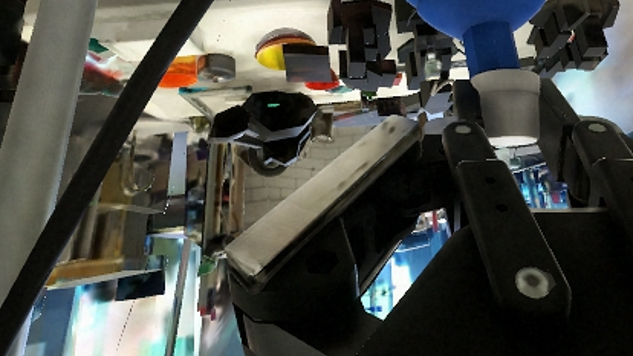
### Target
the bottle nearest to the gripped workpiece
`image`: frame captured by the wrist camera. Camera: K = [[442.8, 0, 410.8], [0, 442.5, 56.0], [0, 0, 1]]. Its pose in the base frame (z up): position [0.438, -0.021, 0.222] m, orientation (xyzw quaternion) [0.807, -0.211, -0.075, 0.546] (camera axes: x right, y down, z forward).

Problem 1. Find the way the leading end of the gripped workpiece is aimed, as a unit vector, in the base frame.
[0.13, 0.00, -0.99]

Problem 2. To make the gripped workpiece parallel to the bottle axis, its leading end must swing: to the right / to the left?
left

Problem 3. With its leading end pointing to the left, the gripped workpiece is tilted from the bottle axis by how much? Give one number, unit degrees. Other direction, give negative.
-7.3

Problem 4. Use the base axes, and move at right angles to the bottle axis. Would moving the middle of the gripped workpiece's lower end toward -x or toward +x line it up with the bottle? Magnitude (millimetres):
3.5 mm -x

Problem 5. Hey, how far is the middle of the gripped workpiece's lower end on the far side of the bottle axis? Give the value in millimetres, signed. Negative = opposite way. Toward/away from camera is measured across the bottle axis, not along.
-3.7

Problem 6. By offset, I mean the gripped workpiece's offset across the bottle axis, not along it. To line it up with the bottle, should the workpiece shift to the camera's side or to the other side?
the other side

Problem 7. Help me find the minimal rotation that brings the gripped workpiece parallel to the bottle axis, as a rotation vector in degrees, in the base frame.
[0, 7, 0]

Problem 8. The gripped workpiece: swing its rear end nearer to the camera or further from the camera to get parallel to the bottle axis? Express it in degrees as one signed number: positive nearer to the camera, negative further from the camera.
1.2
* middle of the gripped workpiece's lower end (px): [504, 79]
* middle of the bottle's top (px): [495, 75]
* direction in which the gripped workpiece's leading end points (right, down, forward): [0.01, -0.94, 0.35]
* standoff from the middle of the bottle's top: 3.3 mm
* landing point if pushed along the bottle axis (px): [502, 71]
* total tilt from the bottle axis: 7.4 deg
